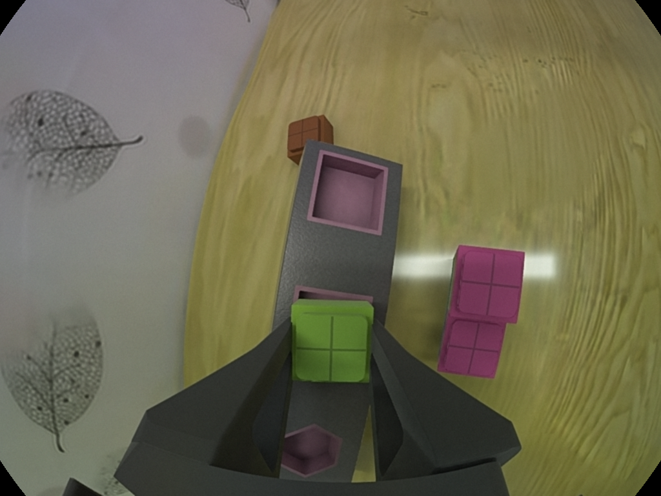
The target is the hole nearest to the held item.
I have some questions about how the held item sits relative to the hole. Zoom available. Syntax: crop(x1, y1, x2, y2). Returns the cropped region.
crop(260, 250, 420, 410)
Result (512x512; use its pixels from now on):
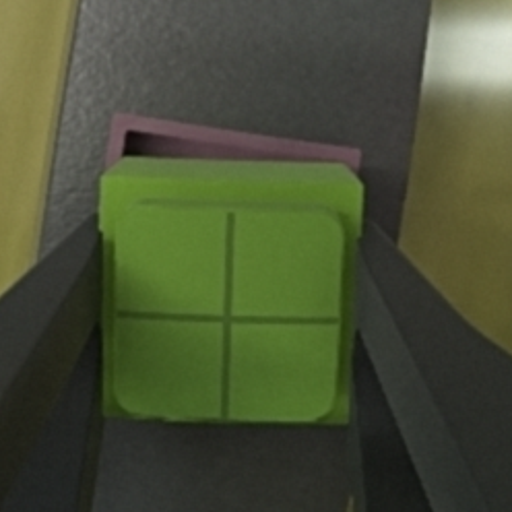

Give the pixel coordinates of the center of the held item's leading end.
(230, 269)

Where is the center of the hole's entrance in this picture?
(222, 259)

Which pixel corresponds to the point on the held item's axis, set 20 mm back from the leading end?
(227, 308)

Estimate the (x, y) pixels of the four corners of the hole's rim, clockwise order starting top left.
(125, 128), (346, 161), (311, 375), (91, 356)

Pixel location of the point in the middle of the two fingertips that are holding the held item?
(230, 253)

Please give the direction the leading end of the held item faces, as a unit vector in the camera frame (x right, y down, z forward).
[0.02, 0.07, 1.00]

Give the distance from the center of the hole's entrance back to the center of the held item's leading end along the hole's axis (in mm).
6.9 mm

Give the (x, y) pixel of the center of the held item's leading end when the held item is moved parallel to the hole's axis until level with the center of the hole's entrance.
(219, 260)

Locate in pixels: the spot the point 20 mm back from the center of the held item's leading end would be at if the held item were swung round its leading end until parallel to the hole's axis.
(268, 299)

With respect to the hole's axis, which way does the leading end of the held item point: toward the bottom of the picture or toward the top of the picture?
up

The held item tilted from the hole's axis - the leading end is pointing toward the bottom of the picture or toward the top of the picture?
up

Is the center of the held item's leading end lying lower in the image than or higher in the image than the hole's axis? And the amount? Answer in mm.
lower, 0.1 mm

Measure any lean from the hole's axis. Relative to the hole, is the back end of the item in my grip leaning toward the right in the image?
No

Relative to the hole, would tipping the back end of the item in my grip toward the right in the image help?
Yes

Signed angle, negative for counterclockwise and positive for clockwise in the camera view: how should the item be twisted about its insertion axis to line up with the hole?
8°

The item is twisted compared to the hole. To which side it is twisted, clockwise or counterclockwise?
Counterclockwise

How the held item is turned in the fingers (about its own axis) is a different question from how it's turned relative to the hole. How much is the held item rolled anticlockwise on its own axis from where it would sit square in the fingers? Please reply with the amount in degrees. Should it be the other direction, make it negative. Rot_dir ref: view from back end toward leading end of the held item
0
